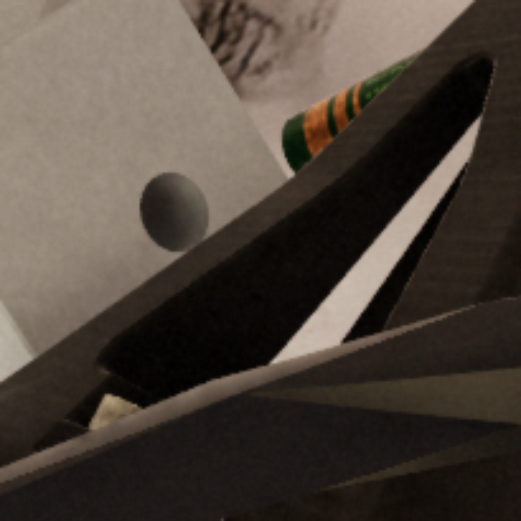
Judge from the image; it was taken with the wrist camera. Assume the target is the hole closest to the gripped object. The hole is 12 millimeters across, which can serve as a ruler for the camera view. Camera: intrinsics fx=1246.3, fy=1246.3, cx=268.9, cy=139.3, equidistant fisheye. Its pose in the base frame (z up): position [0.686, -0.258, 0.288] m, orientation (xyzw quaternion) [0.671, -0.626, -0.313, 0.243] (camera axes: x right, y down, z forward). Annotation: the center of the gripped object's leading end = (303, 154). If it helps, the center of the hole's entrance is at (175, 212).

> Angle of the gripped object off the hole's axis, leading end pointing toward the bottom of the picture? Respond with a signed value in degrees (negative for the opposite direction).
5
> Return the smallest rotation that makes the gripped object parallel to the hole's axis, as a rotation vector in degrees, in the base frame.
[-8, -8, 4]
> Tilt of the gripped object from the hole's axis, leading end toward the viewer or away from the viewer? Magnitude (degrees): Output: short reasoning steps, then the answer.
If it were straight, the gripped object would be seen about 41° from end-on
It's seen about 52° from end-on
Its back end leans 52 - 41 = 11° away from the viewer, so its leading end points toward the viewer
So: 11° toward
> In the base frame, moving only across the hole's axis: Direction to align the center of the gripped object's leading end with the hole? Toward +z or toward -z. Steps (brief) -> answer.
Move toward the bottom of the picture ≈ 1.7 mm, along [-0.63, -0.42, 0.66]
Move away from the viewer ≈ -2.0 mm, along [-0.28, -0.67, -0.69]
z: 1.7 × 0.66 + -2.0 × -0.69 = 2.5 mm
So: +z
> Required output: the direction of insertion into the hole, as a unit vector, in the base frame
[-0.73, 0.62, -0.30]
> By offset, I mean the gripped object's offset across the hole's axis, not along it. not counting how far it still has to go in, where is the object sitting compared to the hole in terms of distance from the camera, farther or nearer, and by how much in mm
farther, 2.0 mm
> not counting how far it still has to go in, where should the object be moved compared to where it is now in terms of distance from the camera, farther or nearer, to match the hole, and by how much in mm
nearer, 2.0 mm
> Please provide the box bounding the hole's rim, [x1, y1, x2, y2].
[139, 172, 209, 252]
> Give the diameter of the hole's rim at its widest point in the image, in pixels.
81
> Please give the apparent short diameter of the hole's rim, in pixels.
67
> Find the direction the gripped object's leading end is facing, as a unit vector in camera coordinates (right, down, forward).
[-0.69, 0.35, 0.63]
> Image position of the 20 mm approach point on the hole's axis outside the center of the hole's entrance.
(253, 185)
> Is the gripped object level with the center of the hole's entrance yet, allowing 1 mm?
No
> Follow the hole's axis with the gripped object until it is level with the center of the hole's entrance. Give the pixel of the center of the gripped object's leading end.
(181, 197)
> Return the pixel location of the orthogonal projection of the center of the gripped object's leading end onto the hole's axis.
(296, 171)
